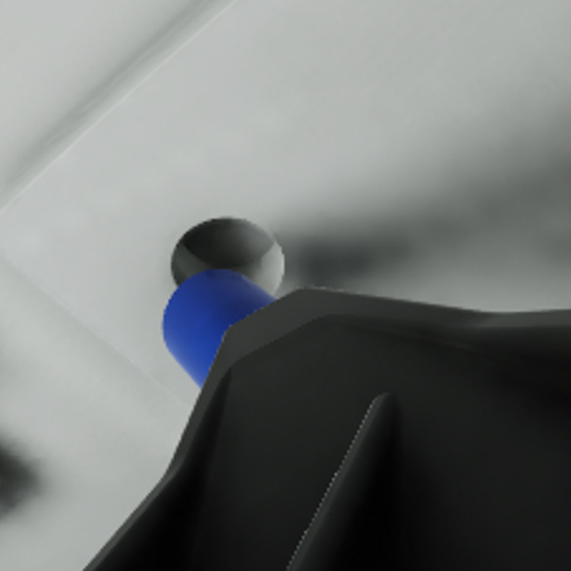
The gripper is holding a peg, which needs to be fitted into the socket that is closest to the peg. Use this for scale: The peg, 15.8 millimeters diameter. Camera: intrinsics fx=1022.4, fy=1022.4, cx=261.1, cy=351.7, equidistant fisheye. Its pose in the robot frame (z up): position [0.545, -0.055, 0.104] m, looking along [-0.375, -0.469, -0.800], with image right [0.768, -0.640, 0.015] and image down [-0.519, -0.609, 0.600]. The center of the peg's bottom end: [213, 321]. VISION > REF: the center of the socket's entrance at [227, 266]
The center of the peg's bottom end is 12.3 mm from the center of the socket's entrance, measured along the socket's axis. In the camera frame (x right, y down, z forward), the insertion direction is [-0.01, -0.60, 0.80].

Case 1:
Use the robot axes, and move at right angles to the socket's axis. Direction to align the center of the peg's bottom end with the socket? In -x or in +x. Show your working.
Move right ≈ 1.7 mm, along [0.74, -0.68, 0.00]
Move away from the camera ≈ -1.6 mm, along [-0.68, -0.74, 0.00]
x: 1.7 × 0.74 + -1.6 × -0.68 = 2.3 mm
Answer: +x
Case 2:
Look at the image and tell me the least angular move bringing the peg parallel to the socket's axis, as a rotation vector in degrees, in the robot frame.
[0, -26, 0]
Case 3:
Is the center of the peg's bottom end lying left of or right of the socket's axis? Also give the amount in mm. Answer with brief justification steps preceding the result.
Leading end at [213, 321], socket at [227, 266]
Gap along the axis ≈ 12.3 mm
Pushed straight in, it lands at [215, 275]
Its miss has a component of 11.3 px left
Scale that way ≈ 6.5 px/mm
Offset = 11.3 / 6.5 = 1.7 mm
Answer: Left, 1.7 mm
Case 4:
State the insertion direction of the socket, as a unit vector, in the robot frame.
[0.00, 0.00, -1.00]
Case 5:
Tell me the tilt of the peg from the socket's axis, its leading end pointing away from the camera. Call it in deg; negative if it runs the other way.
+18
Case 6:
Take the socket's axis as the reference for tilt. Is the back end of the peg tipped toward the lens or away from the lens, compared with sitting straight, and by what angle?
Toward the lens, 18°
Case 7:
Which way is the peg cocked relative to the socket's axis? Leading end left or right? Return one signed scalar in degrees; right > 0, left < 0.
-19
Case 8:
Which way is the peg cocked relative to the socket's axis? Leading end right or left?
Left
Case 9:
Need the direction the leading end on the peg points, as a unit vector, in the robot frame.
[-0.44, 0.00, -0.90]
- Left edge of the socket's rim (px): [171, 265]
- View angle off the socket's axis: 32°
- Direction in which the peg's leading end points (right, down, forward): [-0.35, -0.31, 0.88]
